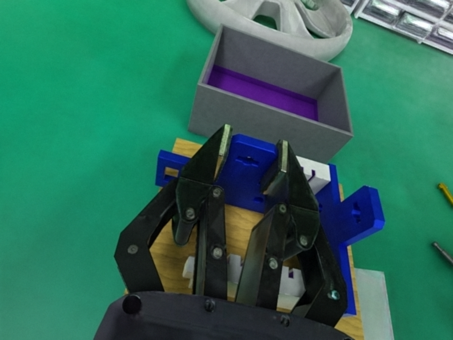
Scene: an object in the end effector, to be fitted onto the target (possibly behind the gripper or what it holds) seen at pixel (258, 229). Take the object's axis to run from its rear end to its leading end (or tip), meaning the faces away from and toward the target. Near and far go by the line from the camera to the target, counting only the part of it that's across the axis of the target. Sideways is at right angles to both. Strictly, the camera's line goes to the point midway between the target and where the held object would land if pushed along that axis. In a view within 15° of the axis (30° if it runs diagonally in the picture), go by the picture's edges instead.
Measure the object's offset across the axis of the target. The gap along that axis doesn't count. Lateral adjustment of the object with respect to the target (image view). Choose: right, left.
Right
